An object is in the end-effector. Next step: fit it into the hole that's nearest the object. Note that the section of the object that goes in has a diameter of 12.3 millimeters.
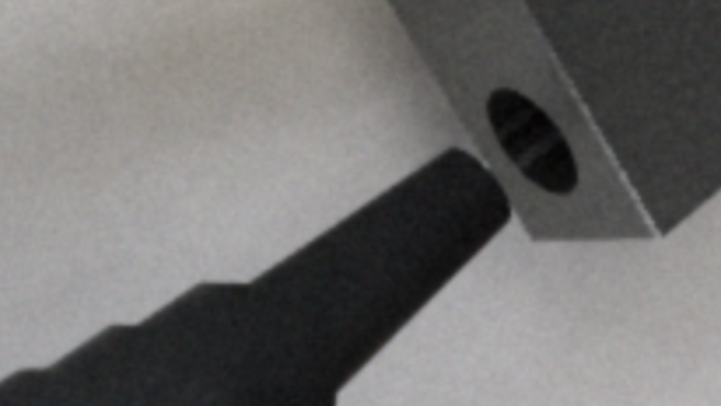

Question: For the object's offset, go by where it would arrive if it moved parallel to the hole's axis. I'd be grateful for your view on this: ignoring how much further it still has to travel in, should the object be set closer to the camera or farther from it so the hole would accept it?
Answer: farther
